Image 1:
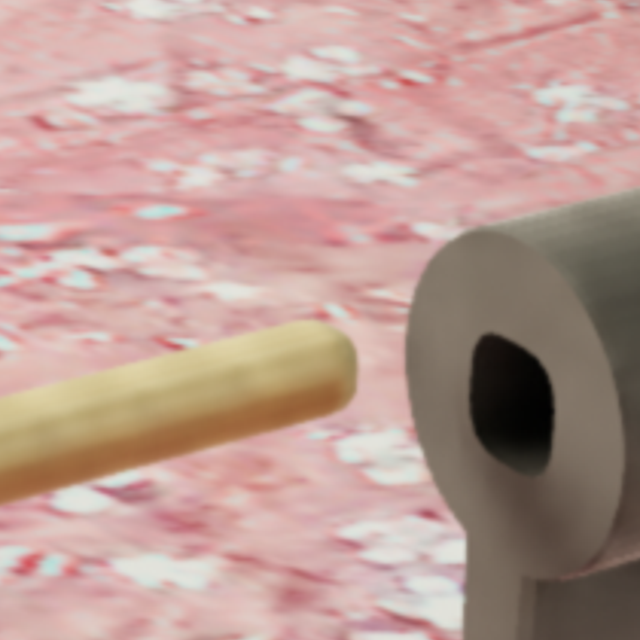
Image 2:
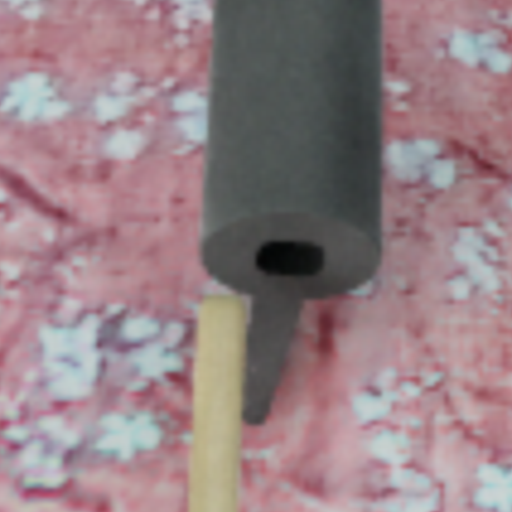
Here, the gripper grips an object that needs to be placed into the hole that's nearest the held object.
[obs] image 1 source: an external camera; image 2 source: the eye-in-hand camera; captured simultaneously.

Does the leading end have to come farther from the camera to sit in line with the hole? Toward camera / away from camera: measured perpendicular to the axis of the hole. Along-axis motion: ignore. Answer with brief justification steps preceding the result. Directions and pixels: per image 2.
Image 2: leading end at (222, 298), hole at (290, 258)
Image 1: leading end at (345, 359), hole at (511, 405)
Let g be the gap along the axis, d the offset away from image 2's camera, and s the offset to the right in image 2
s ≈ -9.6 mm
In image 2 it looks 5.9 mm out along the axis: 0.87 g + 0.5 d + 0.01 s = 5.9
In image 1 it looks -6.5 mm across the axis (down is positive): 0.89 d + 0.45 s = -6.5
Solving: g = 8.3 mm, d = -2.4 mm
=> yes

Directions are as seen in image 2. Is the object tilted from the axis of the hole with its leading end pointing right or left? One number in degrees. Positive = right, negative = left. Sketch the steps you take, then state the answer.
Leading end at (222, 298)
30 mm back along its center line: (213, 489)
If it were straight, that would be at (214, 488)
The difference has a component of 0.4 px left
At about 7.25 px/mm, that's 0.4 / 7.25 = 0.1 mm
Its back end leans asin(0.1 / 30) = 0° that way
=> 0

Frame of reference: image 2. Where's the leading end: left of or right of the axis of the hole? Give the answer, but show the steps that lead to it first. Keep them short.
Leading end at (222, 298), hole at (290, 258)
Gap along the axis ≈ 8.4 mm
Pushed straight in, it lands at (225, 248)
Its miss has a component of 65.7 px left
Scale that way ≈ 6.82 px/mm
Offset = 65.7 / 6.82 = 9.6 mm
=> left
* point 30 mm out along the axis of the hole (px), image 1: (180, 494)
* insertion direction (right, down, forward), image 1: [0.81, -0.16, 0.56]
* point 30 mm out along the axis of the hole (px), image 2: (285, 442)
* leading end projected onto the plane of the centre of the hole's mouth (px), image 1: (434, 336)

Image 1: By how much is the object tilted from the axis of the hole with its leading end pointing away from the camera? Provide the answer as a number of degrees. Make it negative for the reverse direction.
0
